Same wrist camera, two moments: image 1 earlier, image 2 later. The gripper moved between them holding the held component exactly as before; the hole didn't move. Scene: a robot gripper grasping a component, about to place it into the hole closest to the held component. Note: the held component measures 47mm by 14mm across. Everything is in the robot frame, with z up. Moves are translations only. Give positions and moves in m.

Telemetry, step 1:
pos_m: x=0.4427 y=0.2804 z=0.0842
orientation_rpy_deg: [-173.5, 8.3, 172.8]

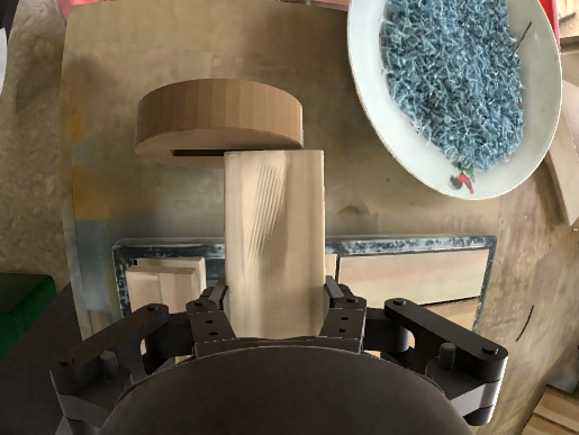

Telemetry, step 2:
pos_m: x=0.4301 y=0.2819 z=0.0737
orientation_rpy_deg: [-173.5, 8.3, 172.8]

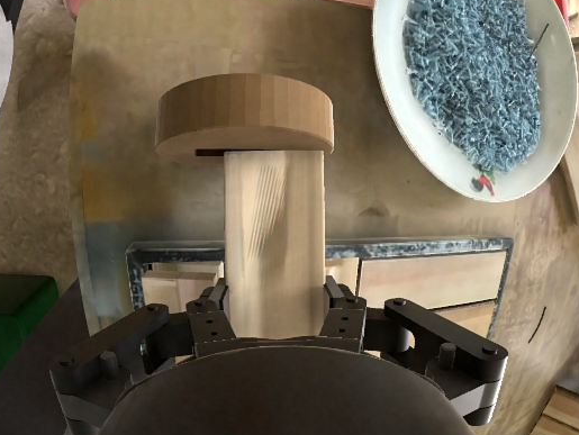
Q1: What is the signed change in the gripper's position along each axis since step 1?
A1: x=-0.0126 y=0.0015 z=-0.0105
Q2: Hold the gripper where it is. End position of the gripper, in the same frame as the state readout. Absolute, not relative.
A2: x=0.4301 y=0.2819 z=0.0737
